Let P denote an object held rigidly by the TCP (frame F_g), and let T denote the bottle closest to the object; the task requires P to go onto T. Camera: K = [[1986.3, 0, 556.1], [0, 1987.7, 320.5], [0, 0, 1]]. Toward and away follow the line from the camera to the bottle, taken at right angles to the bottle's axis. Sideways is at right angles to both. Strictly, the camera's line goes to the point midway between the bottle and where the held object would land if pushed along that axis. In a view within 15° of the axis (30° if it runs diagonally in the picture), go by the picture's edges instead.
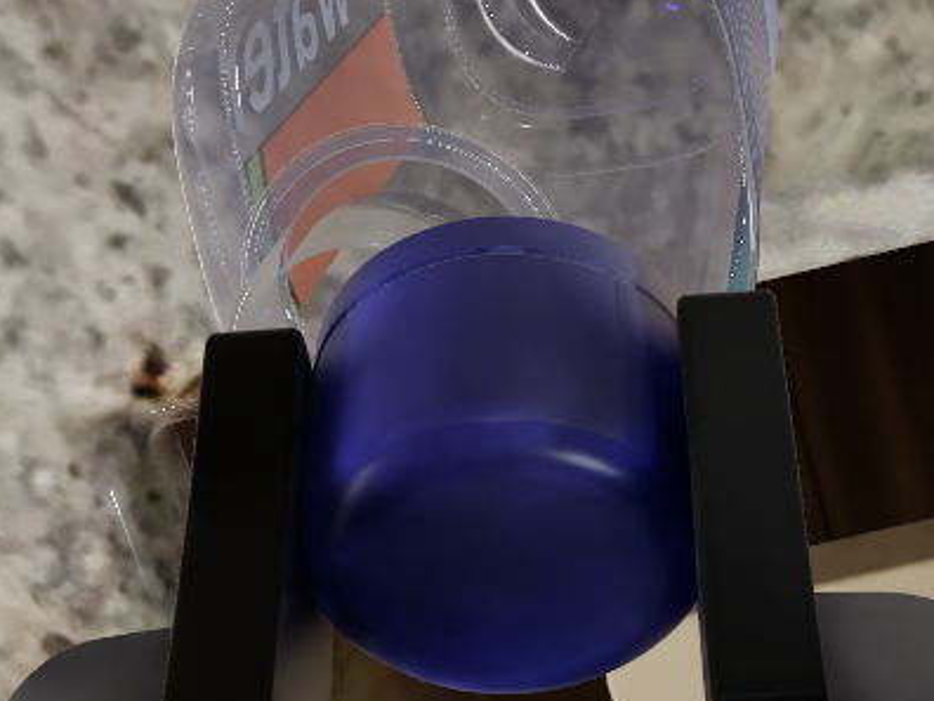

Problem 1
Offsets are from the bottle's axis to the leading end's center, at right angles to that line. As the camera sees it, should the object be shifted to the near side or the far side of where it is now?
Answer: the far side
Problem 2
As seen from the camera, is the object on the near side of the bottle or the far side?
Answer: near
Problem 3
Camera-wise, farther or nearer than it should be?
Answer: Nearer
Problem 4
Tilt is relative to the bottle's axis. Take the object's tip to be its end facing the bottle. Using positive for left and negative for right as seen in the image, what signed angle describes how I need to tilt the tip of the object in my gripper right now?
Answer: -15°
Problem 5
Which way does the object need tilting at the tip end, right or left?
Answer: Right
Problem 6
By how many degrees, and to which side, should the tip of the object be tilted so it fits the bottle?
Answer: 15° to the right
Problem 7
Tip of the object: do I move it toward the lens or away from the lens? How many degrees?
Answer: Away from the lens, 15°
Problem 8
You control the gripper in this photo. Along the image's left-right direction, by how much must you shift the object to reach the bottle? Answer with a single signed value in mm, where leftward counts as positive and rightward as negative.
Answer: +10.7 mm
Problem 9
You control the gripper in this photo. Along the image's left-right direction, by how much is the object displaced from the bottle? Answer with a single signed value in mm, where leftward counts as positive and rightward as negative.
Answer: -10.7 mm
